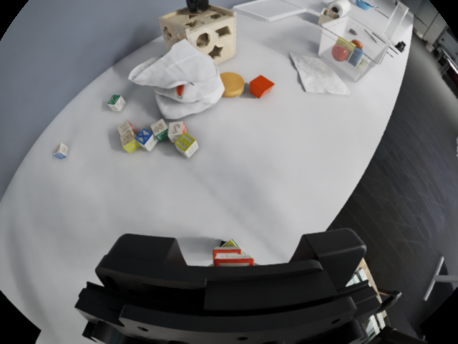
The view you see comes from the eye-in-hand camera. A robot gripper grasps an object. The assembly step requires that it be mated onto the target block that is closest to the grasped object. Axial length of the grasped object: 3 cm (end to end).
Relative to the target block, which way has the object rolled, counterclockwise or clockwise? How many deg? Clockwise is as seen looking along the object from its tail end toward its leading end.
1° clockwise

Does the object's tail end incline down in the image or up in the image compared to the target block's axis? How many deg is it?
Can't tell exactly from this view: somewhere between 8° up and 40° down. A closer look or another angle would help.

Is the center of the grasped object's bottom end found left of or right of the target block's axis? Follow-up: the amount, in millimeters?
5.7 mm right

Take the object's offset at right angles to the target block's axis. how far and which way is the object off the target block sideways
5.7 mm right

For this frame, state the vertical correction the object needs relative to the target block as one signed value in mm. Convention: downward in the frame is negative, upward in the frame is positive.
+1.7 mm

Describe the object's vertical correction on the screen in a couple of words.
Move it up

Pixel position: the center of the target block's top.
(227, 263)

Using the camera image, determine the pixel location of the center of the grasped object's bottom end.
(233, 269)

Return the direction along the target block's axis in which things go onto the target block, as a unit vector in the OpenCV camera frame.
[0.01, 0.32, 0.95]

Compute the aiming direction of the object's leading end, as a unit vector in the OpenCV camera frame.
[0.00, 0.32, 0.95]

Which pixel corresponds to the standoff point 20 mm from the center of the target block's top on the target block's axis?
(227, 266)

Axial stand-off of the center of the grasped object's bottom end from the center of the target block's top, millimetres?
Unclear when looking along the axis: roughly 22 to 43 mm. A side view would settle it.

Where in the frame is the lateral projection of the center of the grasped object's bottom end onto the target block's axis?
(226, 268)

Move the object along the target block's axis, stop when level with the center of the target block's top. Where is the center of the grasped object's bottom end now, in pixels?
(232, 264)
